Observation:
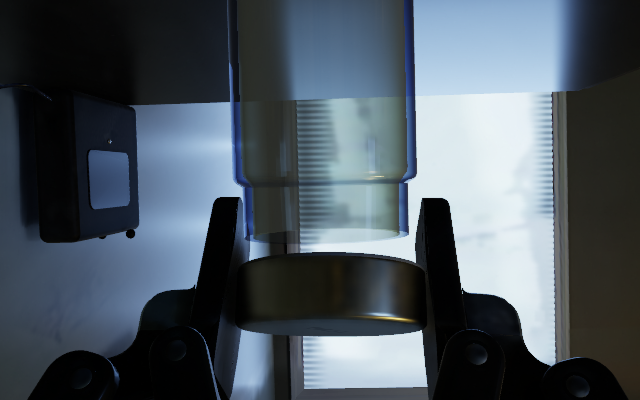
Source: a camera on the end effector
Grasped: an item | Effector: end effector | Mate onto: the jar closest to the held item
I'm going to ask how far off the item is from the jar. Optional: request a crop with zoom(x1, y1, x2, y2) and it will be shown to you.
zoom(160, 100, 460, 400)
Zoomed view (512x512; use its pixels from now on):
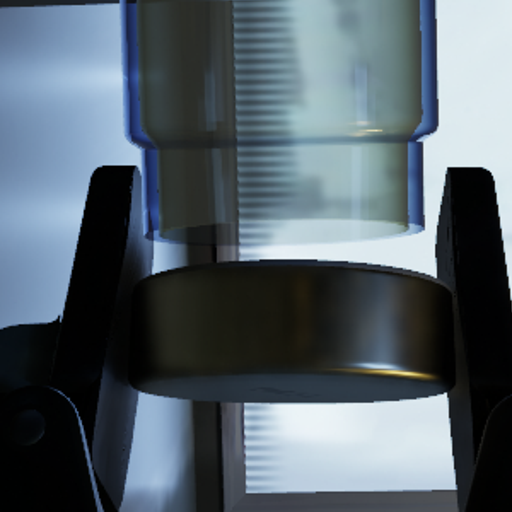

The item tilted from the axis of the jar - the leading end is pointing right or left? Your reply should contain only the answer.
right

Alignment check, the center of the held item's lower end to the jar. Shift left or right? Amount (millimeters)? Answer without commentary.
left, 1 mm

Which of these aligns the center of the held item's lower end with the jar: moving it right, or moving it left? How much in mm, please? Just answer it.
left, 1 mm

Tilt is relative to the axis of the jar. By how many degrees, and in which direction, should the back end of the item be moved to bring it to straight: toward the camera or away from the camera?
19°, away from the camera

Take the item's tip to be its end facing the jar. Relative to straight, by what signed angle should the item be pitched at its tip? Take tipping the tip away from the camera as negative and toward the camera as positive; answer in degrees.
+19°
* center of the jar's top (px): [281, 145]
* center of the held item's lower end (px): [291, 292]
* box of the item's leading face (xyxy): [132, 258, 452, 317]
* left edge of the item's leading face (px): [134, 291]
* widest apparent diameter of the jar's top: 302 px
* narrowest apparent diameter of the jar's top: 4 px
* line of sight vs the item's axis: 79°
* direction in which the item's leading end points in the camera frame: [0.01, -0.95, 0.30]
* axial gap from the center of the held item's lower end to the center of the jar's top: 21 mm
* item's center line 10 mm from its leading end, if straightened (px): [293, 362]
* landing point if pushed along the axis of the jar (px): [287, 145]
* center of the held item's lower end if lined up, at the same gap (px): [285, 292]
